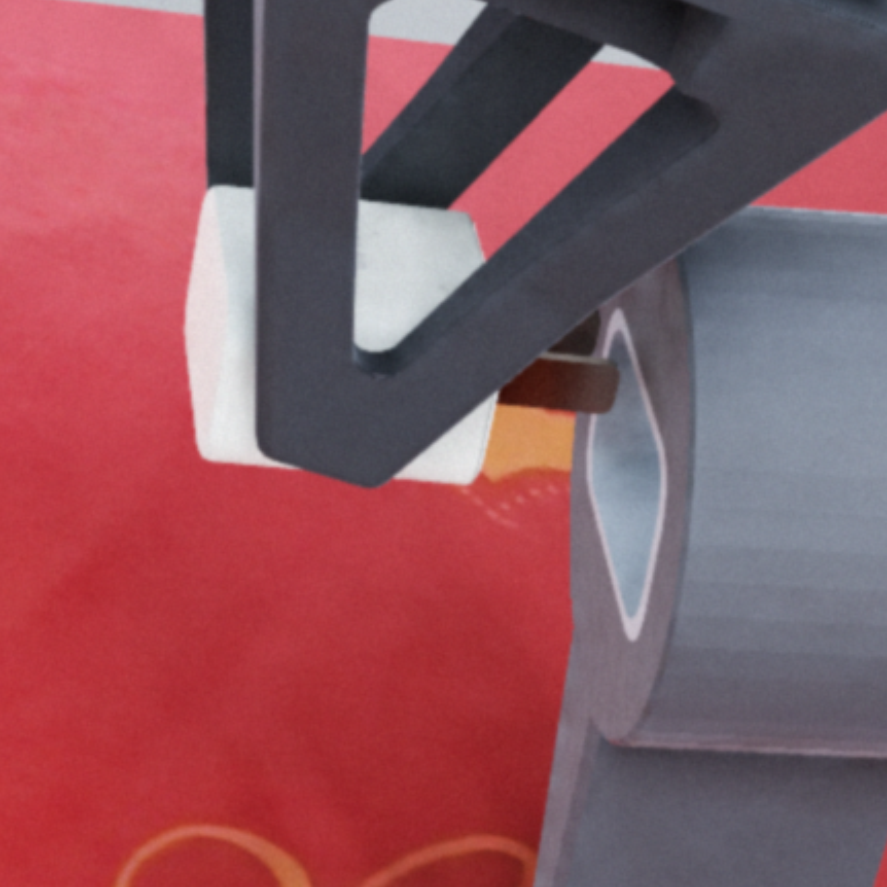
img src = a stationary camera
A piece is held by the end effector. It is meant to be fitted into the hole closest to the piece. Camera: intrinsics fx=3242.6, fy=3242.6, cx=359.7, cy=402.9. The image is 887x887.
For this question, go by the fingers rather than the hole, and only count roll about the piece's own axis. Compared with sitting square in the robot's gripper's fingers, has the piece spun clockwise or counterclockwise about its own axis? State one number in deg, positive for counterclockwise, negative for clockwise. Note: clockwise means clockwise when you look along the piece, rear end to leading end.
-1

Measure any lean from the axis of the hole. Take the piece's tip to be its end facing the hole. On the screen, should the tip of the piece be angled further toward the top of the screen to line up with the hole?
Yes

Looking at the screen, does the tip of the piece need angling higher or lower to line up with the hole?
Higher

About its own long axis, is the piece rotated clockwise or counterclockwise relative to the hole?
Counterclockwise

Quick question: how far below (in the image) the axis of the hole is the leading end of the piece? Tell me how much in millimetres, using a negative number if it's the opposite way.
-12.5

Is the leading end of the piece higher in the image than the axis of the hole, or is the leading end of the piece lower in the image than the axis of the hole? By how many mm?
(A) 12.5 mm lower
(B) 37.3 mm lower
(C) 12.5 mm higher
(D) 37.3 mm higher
C

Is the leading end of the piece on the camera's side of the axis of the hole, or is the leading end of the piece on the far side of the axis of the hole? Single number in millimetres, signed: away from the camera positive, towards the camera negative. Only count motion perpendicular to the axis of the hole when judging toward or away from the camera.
-1.7

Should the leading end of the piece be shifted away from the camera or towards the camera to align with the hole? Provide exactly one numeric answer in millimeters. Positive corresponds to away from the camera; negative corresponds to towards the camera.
1.7

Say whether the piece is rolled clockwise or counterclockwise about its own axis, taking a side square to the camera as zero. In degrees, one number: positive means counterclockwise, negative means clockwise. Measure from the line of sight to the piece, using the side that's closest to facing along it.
-28

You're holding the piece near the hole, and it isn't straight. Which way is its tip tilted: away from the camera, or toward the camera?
away
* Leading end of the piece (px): x=606, y=359
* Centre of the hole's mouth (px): x=624, y=471
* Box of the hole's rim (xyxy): [591, 329, 660, 617]
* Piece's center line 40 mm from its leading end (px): x=257, y=324
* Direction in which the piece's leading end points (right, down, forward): [0.98, 0.10, 0.17]
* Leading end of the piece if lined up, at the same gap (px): x=596, y=469
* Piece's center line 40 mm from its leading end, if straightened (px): x=254, y=337
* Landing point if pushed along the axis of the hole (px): x=634, y=361
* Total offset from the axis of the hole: 12.6 mm
